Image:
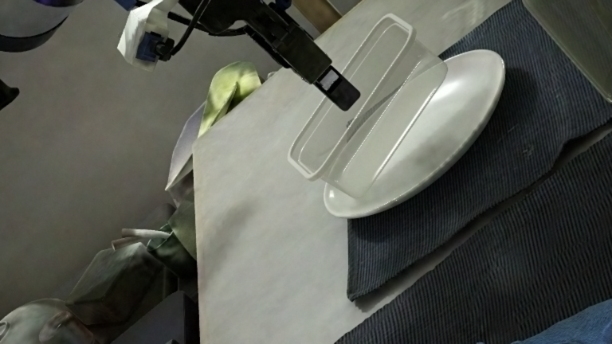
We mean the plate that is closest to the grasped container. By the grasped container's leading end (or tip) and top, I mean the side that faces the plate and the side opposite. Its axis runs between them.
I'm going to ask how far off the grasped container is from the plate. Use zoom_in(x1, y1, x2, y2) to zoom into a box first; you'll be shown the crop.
zoom_in(240, 0, 560, 320)
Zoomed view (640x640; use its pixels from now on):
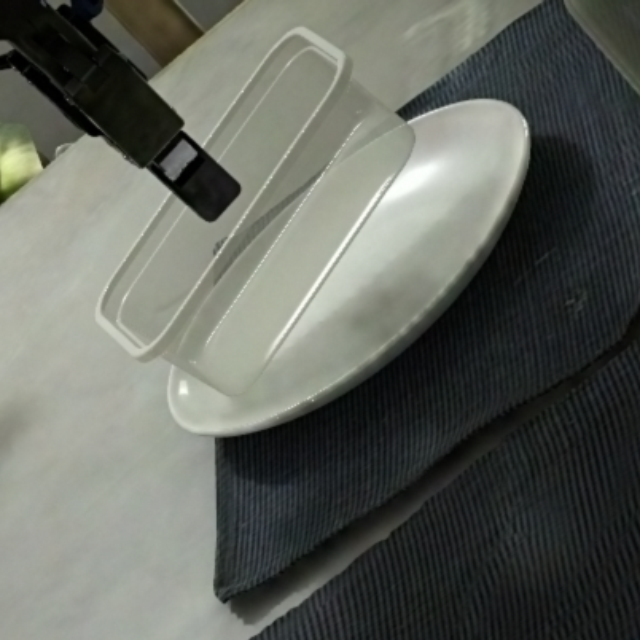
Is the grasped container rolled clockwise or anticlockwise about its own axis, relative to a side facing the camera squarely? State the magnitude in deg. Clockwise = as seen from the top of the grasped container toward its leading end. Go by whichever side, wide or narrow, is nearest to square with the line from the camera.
0.5° anticlockwise
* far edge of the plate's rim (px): (292, 205)
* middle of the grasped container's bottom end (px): (308, 250)
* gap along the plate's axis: 14.7 mm
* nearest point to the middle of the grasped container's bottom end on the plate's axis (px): (323, 238)
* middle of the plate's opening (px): (345, 261)
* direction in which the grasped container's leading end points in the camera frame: [0.79, 0.52, 0.33]
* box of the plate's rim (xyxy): [178, 104, 519, 424]
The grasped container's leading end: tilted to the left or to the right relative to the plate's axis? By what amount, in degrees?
11.6° right
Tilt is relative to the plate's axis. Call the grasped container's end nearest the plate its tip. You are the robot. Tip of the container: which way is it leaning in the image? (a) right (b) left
a
